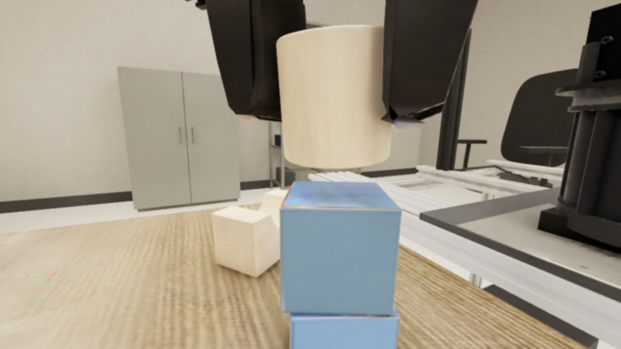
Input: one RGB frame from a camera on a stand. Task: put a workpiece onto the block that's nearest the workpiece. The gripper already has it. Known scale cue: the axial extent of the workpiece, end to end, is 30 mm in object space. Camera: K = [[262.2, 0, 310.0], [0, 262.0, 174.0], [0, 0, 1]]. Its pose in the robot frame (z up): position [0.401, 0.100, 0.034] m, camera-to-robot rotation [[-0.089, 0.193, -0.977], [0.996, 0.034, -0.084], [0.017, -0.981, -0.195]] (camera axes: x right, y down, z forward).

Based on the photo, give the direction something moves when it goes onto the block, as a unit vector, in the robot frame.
[0.00, 0.00, -1.00]
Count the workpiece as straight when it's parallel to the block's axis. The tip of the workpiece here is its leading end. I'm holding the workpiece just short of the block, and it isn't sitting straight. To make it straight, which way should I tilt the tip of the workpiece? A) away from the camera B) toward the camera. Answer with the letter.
B
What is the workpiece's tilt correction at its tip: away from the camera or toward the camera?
The tip needs 7.6° toward the camera.
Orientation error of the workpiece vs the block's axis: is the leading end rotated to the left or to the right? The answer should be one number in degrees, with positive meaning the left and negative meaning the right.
-2.6
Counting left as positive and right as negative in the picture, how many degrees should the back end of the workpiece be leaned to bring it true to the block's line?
-2.6°
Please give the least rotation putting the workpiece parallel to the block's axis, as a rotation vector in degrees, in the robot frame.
[-3, -8, 0]
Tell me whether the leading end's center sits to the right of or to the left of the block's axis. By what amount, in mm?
1 mm left
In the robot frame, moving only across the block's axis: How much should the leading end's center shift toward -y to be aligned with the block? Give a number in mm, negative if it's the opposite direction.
-1
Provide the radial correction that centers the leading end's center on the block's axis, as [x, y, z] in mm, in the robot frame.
[-0.2, 0.6, 0.0]
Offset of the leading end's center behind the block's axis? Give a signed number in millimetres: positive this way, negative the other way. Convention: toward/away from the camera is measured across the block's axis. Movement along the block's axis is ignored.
0
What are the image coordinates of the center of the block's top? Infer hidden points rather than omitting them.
[336, 191]
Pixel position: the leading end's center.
[336, 154]
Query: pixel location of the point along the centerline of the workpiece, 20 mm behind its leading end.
[335, 79]
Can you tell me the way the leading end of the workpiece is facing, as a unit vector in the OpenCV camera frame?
[0.04, 0.95, 0.32]
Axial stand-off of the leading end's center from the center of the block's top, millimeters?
11 mm
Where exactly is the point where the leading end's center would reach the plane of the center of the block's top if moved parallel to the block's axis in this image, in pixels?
[334, 192]
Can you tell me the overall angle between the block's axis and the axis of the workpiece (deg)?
8.0
